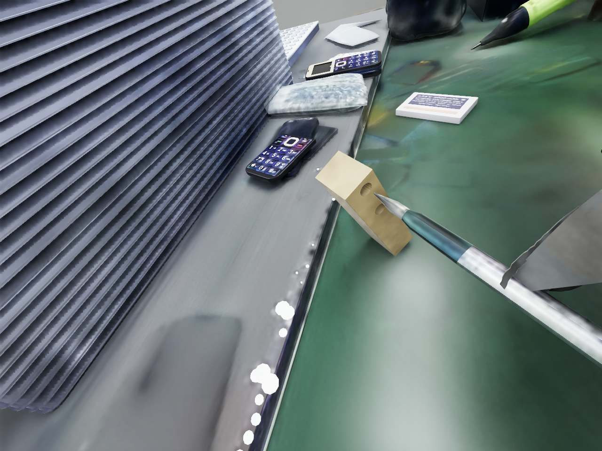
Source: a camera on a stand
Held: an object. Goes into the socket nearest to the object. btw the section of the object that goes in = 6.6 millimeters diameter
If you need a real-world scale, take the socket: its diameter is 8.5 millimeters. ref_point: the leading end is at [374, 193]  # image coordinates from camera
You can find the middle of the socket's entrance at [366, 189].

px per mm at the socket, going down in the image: 1.8
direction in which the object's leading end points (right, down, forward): [-0.56, -0.58, 0.60]
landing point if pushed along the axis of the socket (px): [369, 190]
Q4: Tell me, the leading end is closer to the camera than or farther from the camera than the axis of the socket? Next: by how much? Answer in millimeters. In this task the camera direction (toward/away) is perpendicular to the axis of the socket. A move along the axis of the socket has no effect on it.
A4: 3 mm farther
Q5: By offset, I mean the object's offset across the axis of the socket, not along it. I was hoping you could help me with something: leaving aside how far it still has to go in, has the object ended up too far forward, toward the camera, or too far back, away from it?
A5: back
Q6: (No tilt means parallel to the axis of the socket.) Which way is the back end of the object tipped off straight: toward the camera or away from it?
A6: The back end is tipped away from the camera.
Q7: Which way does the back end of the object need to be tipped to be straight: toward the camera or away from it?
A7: The back end needs to be tipped toward the camera.
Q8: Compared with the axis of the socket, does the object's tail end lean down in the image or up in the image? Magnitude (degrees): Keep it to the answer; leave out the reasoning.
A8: 2 deg down
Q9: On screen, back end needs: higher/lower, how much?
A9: Higher, 2°
